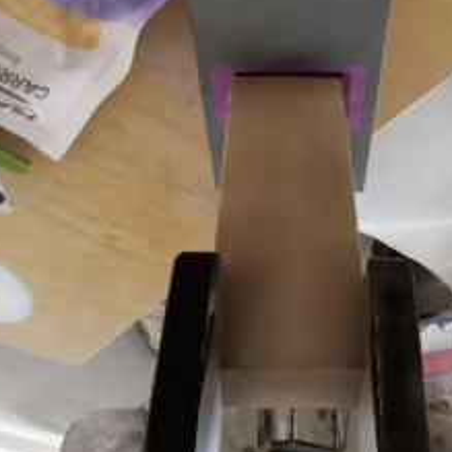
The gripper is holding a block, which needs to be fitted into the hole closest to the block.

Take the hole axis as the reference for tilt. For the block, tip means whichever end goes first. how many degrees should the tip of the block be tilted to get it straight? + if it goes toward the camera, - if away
+9°
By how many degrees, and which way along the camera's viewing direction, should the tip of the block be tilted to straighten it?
9° toward the camera
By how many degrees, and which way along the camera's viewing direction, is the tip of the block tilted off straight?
9° away from the camera
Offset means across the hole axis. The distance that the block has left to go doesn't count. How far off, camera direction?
2.1 mm too close to the camera.
